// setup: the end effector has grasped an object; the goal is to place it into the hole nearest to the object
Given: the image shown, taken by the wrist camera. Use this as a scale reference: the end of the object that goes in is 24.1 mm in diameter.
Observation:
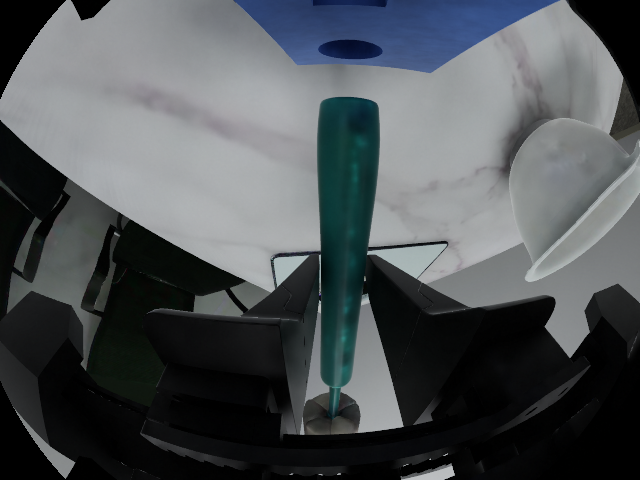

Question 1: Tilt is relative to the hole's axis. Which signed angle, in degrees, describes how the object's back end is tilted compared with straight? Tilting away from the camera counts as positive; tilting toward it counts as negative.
-4°
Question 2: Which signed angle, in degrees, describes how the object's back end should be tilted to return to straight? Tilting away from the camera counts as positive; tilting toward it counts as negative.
+4°
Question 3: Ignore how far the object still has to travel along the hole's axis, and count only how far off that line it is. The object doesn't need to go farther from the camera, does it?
Yes, it does.
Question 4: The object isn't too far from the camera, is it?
No, it isn't.
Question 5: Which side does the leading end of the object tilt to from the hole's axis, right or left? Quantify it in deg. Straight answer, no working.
1° left
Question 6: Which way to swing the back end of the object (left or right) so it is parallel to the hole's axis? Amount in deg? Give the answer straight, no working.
1° left
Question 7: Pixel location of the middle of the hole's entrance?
[350, 50]
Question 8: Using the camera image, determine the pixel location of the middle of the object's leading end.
[349, 101]
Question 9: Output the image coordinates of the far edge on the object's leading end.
[349, 106]
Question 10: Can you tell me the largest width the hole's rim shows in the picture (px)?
65
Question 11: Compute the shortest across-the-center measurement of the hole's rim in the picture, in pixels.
19
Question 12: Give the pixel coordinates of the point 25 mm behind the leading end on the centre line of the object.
[348, 165]
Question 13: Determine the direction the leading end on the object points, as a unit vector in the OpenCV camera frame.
[0.00, -0.93, -0.37]
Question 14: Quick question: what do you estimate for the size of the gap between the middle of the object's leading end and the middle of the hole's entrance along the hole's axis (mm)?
25.5
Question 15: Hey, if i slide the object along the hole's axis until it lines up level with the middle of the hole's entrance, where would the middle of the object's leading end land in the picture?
[349, 40]
